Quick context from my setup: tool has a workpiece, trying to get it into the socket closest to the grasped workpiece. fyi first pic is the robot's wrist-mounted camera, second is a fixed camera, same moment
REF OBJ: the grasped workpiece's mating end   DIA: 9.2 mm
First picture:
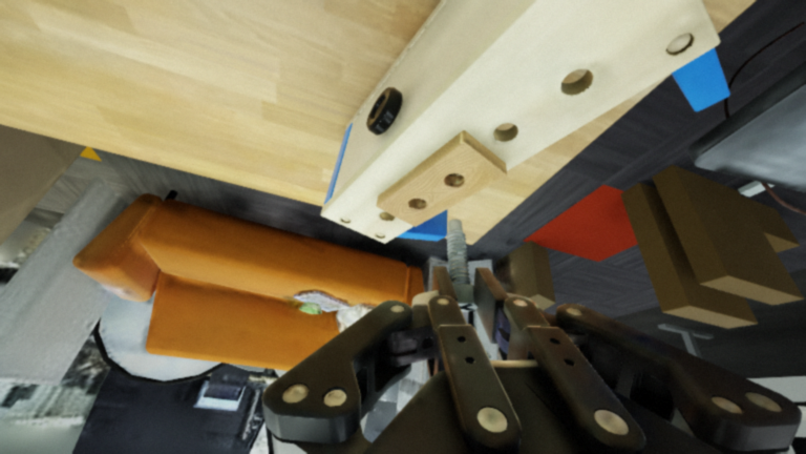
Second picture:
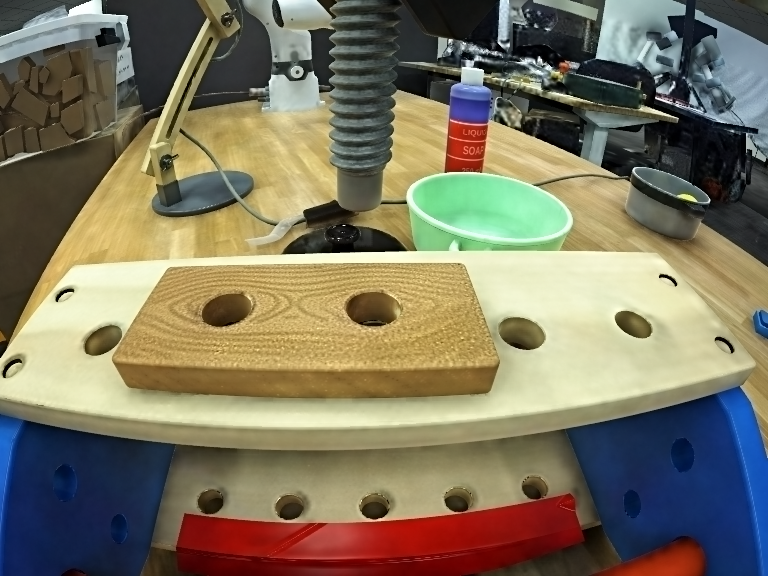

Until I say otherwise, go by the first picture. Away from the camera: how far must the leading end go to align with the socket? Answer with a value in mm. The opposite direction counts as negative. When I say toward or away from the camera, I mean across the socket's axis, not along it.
-4.9
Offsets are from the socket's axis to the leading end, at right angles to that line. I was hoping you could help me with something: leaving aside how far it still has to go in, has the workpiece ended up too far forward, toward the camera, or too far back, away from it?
back
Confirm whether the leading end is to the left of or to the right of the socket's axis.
Right
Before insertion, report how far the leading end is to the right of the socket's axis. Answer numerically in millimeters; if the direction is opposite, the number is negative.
0.7
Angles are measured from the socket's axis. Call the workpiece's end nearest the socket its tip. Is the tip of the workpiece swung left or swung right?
It's swung left.
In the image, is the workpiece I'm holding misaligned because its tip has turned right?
No
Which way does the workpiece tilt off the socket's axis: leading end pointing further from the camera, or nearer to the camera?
Nearer
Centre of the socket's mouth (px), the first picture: x=454, y=180
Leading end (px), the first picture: x=454, y=222
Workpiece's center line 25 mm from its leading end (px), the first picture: x=457, y=259
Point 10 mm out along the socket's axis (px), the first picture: x=454, y=193
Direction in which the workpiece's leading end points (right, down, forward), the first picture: [0.02, -0.87, 0.50]
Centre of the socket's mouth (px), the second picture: x=373, y=306
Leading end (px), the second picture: x=359, y=202
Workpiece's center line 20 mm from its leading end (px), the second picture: x=362, y=99
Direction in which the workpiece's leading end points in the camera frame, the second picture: [-0.05, 0.76, 0.65]
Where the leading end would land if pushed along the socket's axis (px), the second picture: x=361, y=317
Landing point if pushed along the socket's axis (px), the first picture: x=455, y=185
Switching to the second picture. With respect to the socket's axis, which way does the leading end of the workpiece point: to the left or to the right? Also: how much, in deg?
2° left
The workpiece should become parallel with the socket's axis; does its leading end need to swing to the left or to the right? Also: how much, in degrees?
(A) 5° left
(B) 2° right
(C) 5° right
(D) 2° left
B
